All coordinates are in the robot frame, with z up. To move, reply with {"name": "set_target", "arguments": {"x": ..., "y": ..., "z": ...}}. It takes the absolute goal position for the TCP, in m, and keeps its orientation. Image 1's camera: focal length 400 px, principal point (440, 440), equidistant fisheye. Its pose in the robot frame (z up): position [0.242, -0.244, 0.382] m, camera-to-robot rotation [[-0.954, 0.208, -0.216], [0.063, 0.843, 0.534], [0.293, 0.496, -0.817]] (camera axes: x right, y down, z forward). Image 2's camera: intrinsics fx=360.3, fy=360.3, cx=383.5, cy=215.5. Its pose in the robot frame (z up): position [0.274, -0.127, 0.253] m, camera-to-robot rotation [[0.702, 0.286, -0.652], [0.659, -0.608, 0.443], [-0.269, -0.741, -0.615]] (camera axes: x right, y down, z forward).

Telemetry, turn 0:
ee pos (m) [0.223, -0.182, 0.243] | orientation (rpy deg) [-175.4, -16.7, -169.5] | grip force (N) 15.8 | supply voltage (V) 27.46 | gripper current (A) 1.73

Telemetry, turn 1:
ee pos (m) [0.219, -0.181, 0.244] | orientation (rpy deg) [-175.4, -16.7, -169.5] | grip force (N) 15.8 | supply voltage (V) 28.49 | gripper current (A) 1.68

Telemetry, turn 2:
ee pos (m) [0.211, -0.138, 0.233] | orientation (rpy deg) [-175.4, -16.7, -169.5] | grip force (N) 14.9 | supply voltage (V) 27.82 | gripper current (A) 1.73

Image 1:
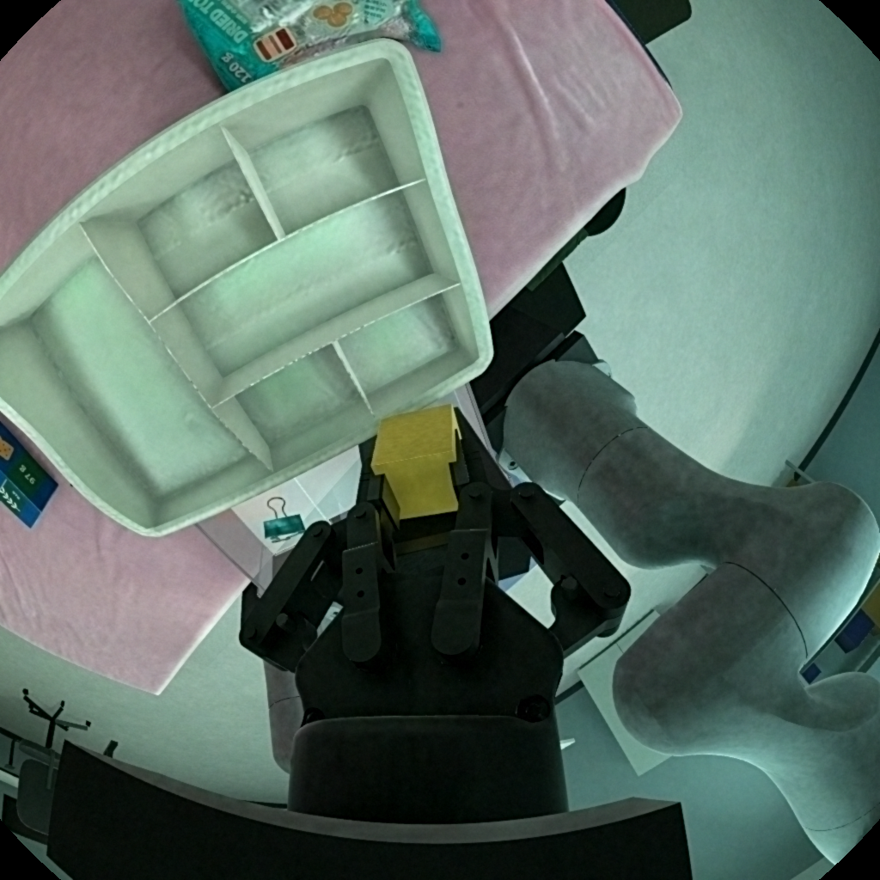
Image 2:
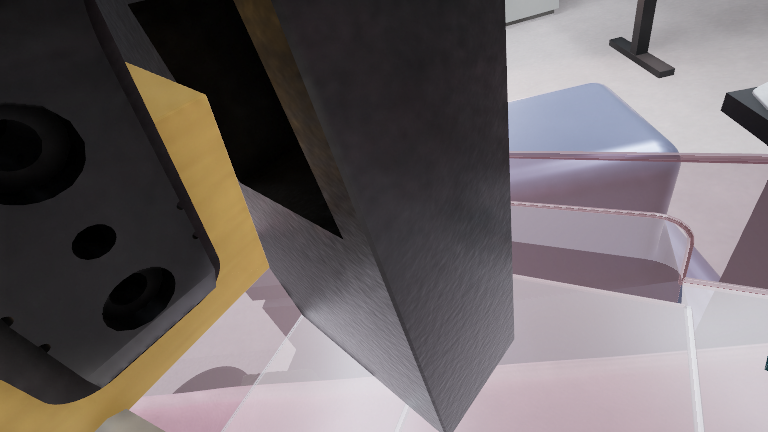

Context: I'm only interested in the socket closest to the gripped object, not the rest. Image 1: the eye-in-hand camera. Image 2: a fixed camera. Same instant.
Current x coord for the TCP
0.211 m
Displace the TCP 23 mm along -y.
{"name": "set_target", "arguments": {"x": 0.211, "y": -0.161, "z": 0.233}}
